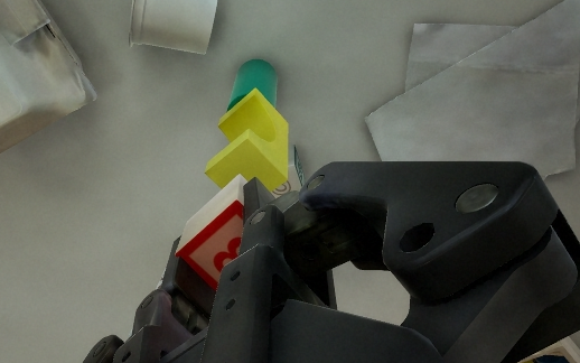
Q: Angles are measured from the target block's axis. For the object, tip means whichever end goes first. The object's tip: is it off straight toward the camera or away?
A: Away, by 16°.
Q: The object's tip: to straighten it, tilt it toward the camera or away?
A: Toward, by 16°.
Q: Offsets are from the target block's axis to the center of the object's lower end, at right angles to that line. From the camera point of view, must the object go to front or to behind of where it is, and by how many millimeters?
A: To behind, 2 mm
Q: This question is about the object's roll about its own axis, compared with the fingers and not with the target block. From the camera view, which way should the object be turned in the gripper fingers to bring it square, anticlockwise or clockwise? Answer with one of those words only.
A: clockwise
